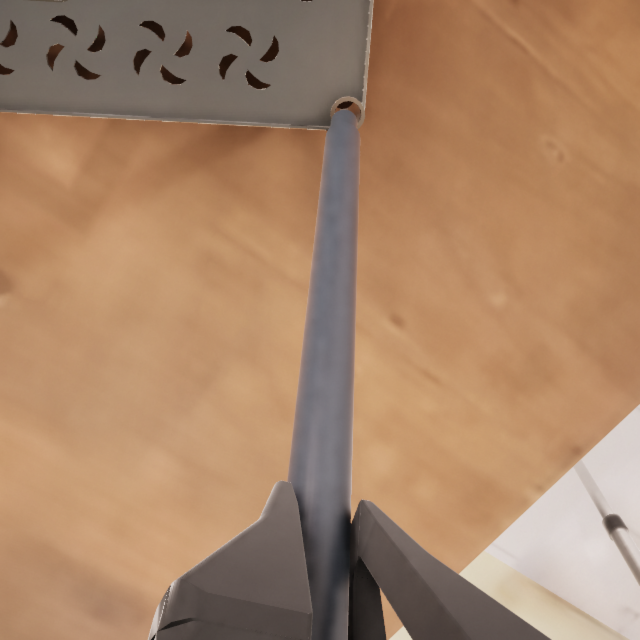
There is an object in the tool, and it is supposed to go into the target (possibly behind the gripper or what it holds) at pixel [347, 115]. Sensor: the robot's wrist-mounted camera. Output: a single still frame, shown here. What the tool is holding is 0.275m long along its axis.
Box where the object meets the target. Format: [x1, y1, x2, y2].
[290, 70, 390, 170]
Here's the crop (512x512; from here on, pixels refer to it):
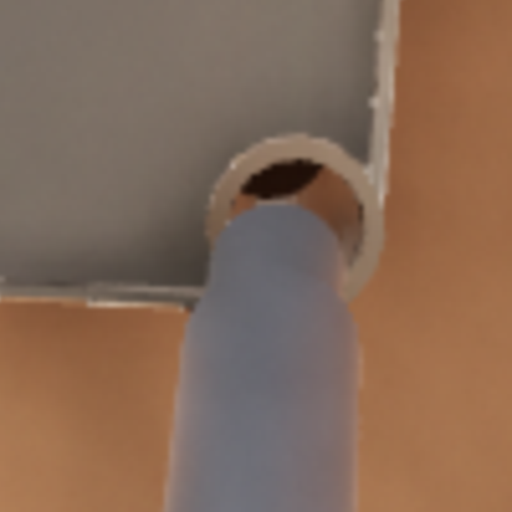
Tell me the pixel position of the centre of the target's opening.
(296, 230)
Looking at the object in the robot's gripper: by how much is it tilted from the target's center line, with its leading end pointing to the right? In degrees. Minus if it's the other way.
3.9
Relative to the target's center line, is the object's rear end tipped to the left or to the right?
left
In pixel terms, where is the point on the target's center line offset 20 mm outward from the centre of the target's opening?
(306, 269)
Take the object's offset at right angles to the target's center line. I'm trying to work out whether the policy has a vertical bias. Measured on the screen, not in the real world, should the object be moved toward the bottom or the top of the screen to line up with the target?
Top
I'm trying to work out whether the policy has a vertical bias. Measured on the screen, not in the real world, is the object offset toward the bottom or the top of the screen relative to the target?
Bottom
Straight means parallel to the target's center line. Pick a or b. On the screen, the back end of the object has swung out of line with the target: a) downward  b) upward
a
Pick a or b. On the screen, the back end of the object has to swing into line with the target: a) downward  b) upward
b
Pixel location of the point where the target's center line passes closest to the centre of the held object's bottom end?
(299, 241)
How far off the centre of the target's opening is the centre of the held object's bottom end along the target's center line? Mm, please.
Hard to tell when looking along the axis: probably 0 to 20 mm. A side view would help.
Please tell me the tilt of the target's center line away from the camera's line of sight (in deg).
10.0 degrees
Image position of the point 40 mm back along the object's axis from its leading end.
(263, 463)
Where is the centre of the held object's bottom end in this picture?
(277, 268)
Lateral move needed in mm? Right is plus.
2 mm
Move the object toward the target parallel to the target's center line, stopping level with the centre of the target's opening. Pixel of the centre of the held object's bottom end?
(274, 257)
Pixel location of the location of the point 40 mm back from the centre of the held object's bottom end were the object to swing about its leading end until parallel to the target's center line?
(298, 355)
